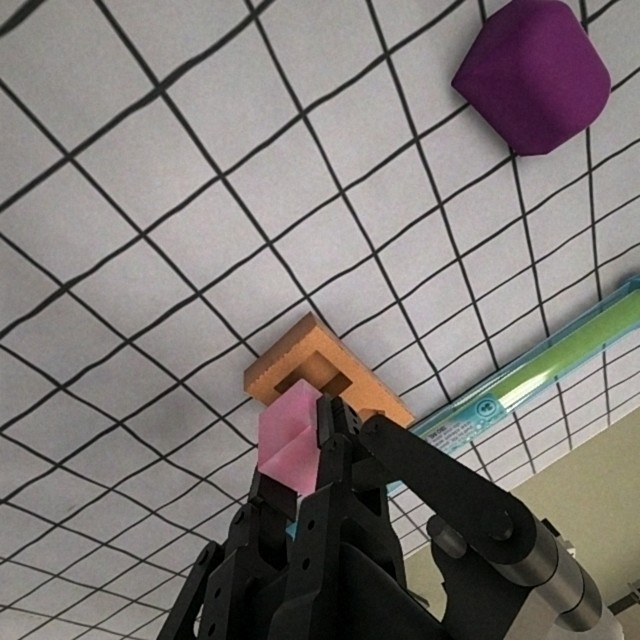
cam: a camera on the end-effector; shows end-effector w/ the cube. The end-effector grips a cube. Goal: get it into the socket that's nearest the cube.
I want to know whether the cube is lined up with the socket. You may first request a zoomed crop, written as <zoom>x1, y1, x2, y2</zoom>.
<zoom>200, 320, 390, 510</zoom>
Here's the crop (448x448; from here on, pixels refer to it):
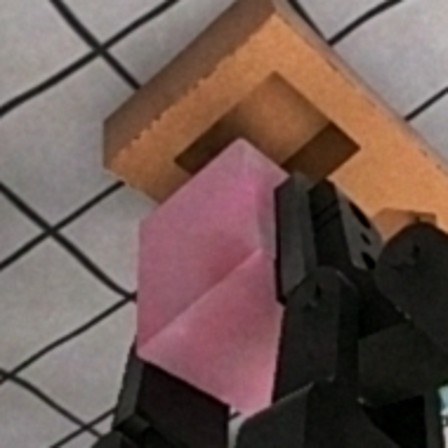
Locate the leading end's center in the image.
(239, 217)
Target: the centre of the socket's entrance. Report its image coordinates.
(270, 154)
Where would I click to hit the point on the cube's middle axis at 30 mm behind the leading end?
(258, 323)
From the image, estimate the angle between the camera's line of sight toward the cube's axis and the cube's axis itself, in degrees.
43°
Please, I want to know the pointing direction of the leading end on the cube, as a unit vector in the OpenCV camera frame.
[-0.18, -0.43, 0.89]
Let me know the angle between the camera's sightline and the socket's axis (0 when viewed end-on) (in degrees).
40°
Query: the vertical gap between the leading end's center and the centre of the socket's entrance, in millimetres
17.1 mm
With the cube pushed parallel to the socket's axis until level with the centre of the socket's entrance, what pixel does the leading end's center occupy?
(228, 171)
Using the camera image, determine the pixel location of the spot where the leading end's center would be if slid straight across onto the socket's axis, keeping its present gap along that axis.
(285, 198)
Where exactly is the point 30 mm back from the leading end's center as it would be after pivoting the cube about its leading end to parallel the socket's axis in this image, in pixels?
(265, 322)
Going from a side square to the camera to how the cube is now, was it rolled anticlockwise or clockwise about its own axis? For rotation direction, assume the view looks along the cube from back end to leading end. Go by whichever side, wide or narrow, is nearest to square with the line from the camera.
anticlockwise
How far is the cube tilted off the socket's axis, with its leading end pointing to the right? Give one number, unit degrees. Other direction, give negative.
3
